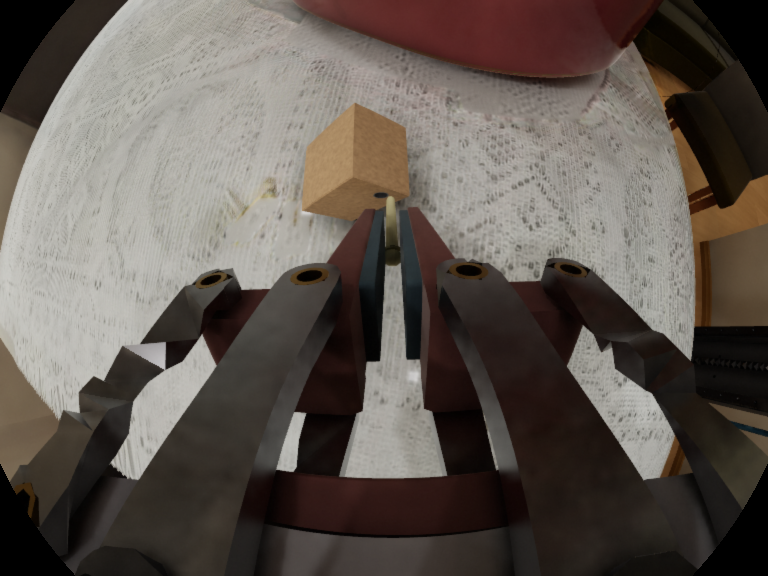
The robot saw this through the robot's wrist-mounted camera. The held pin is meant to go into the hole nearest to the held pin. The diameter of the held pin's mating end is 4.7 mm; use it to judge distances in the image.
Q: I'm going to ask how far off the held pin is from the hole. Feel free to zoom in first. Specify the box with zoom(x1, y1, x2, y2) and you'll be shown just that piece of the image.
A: zoom(320, 140, 450, 270)
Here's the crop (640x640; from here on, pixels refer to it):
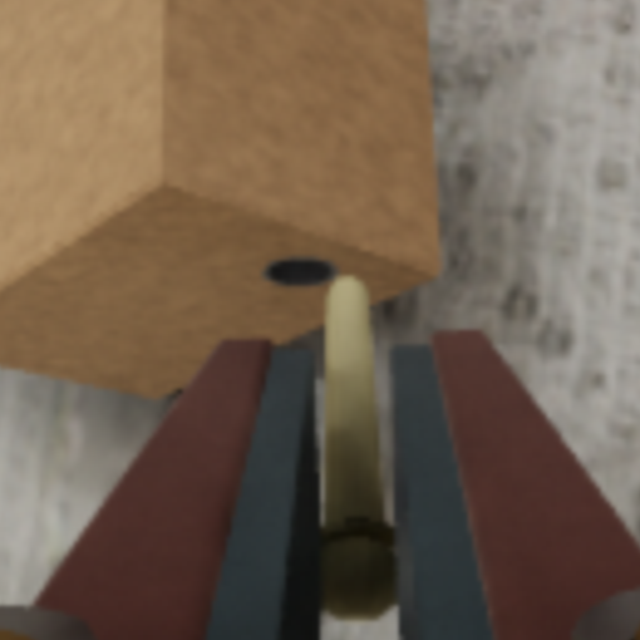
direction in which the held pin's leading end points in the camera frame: [-0.02, -0.97, 0.23]
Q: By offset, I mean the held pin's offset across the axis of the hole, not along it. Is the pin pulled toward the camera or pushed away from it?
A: pulled
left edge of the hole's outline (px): [267, 273]
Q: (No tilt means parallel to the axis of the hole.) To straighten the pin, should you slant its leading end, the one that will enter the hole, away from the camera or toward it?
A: toward
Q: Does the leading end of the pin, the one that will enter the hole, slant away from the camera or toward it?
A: away
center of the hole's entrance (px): [300, 272]
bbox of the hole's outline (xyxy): [268, 259, 333, 284]
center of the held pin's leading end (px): [347, 283]
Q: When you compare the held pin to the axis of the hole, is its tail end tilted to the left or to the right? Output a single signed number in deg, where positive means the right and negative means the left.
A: 0
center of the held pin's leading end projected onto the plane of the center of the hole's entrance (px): [346, 243]
